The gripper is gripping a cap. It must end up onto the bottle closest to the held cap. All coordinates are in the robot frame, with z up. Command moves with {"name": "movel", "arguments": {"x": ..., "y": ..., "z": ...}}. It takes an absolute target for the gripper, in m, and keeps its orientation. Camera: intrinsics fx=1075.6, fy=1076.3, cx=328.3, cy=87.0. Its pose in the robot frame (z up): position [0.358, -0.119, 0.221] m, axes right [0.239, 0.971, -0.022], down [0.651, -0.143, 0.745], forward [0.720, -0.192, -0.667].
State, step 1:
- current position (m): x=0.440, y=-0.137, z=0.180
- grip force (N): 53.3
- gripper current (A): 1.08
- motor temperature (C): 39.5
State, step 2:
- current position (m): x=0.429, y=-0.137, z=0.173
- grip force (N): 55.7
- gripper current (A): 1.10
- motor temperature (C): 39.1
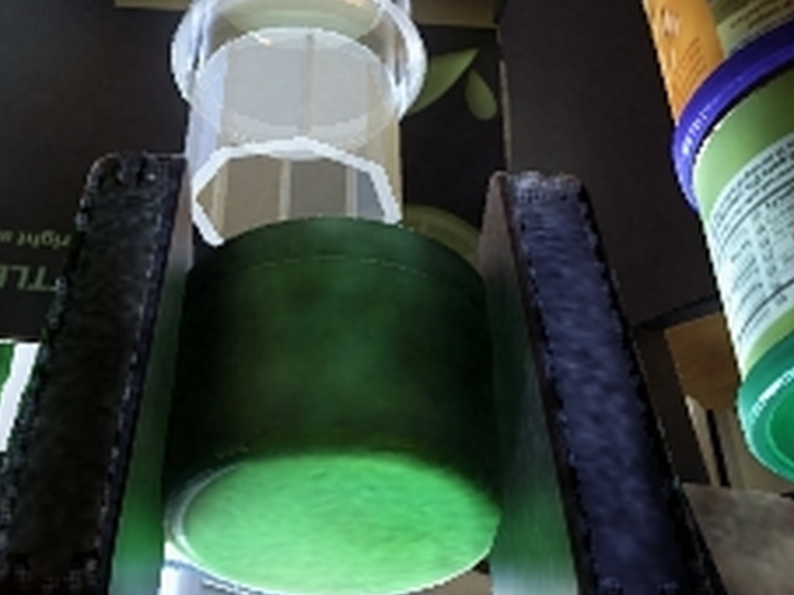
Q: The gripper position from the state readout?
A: x=0.429, y=-0.137, z=0.173
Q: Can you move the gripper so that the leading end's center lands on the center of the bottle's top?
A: {"name": "movel", "arguments": {"x": 0.433, "y": -0.142, "z": 0.159}}
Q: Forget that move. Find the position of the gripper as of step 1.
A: x=0.440, y=-0.137, z=0.180
